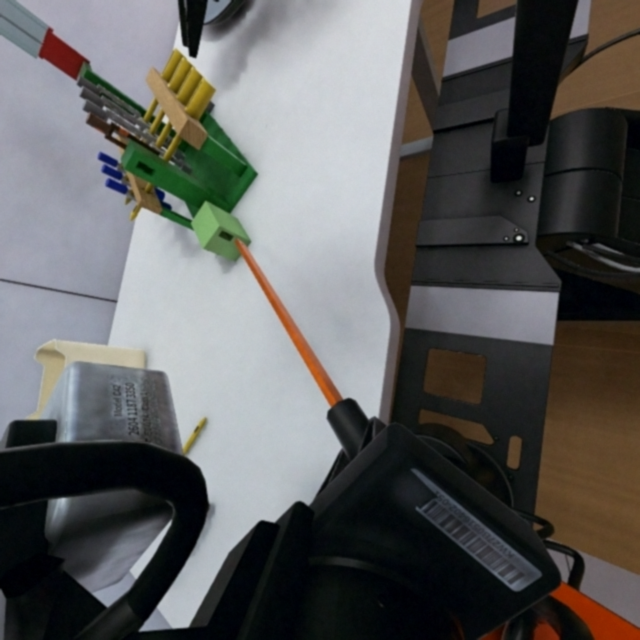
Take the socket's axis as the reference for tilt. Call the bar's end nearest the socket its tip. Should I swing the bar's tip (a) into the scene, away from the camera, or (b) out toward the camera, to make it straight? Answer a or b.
b
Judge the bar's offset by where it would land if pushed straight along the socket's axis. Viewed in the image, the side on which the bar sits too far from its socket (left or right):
Right
